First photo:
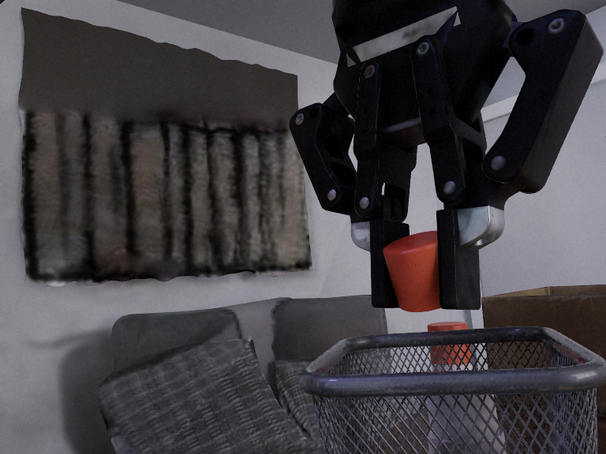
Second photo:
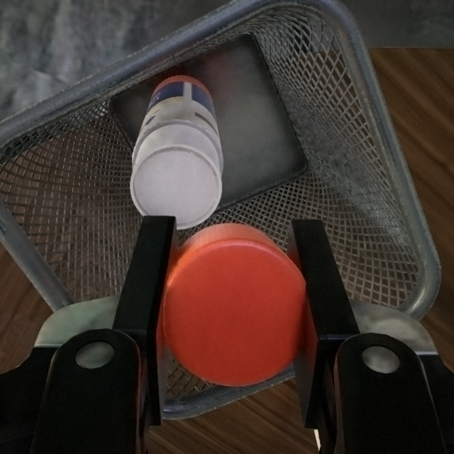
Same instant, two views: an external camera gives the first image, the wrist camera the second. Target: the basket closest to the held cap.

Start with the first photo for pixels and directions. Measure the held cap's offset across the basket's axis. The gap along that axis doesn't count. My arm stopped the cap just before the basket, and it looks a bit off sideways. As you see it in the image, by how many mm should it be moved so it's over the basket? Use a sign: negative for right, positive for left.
-0.7 mm
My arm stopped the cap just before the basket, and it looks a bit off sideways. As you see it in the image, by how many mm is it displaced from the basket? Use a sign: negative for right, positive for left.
+0.7 mm
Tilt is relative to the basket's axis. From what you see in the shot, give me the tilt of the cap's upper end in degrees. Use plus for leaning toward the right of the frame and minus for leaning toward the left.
-9°
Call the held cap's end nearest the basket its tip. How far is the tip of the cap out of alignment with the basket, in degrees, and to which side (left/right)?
9 degrees, right
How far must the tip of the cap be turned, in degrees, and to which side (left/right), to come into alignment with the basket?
9 degrees, left
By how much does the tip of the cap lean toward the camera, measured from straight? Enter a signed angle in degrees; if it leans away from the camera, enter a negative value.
-17°
